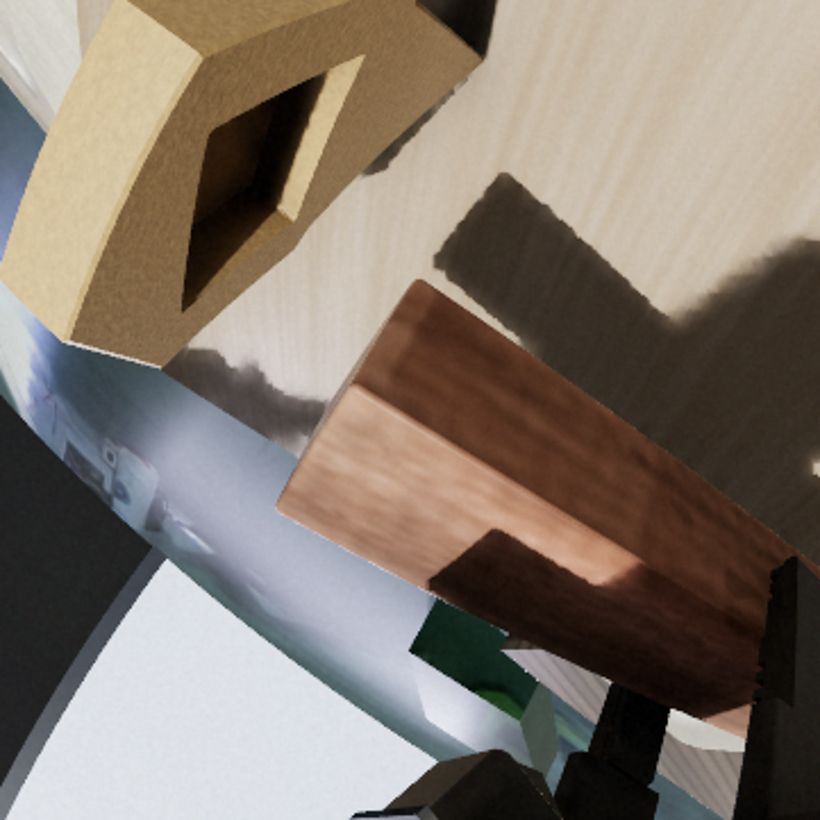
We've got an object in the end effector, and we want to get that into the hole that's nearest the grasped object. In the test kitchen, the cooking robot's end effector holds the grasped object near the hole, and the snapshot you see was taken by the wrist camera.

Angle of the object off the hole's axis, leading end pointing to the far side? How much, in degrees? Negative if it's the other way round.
-8

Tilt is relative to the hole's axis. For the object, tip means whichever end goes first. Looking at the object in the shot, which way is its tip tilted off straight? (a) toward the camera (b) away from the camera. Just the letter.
a

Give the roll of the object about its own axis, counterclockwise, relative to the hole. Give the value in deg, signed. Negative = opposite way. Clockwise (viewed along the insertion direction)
-12

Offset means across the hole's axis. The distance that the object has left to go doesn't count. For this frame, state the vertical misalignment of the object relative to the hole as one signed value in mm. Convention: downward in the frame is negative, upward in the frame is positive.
-18.1 mm

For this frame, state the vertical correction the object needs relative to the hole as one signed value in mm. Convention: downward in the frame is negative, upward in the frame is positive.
+18.1 mm

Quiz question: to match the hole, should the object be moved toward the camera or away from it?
Toward it

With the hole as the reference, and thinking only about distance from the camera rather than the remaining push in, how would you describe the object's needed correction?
Closer to the camera

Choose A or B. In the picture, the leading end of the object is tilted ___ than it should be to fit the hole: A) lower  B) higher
A

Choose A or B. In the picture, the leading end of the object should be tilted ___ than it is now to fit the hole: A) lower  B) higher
B
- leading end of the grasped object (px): (338, 394)
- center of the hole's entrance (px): (261, 185)
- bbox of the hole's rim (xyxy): [180, 53, 366, 314]
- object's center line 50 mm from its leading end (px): (560, 529)
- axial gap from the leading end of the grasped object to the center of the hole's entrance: 30.1 mm
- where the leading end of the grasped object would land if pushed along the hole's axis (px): (215, 292)
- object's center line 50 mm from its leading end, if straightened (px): (552, 564)
